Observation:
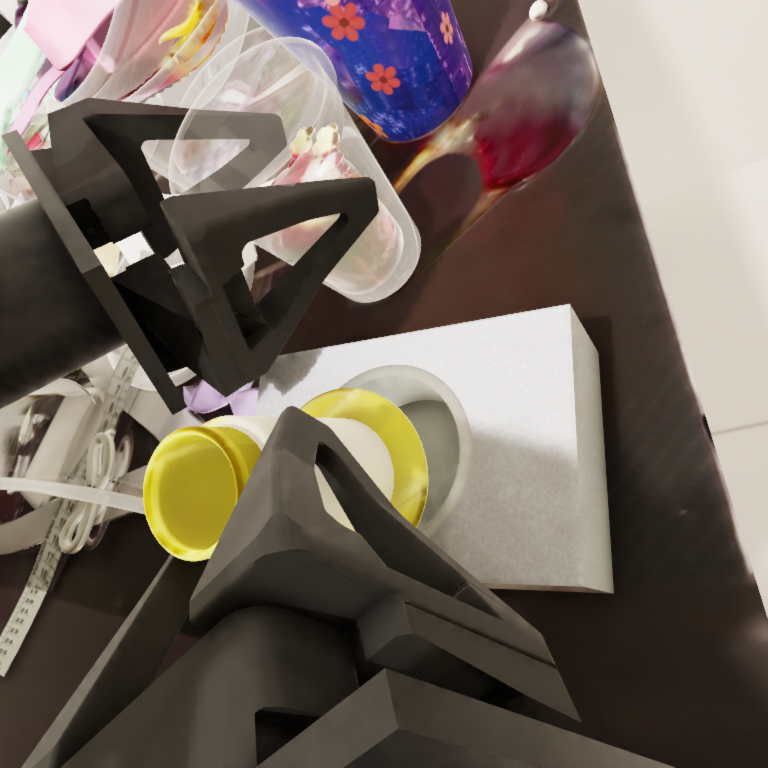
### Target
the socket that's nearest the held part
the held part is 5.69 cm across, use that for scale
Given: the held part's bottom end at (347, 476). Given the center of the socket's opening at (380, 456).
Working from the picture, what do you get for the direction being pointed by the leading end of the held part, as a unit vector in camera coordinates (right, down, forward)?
[0.47, 0.08, 0.88]
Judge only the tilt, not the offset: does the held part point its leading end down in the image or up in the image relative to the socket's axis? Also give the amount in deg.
13° up
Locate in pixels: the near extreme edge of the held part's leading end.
(425, 506)
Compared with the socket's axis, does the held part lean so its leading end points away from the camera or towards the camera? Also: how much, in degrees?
7° away
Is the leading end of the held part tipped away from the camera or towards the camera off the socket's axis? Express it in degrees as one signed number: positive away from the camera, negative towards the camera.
7
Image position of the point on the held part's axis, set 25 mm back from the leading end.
(302, 481)
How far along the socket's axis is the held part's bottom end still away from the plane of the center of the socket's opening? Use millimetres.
14.3 mm
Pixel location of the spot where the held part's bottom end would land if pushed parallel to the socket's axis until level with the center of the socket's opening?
(370, 484)
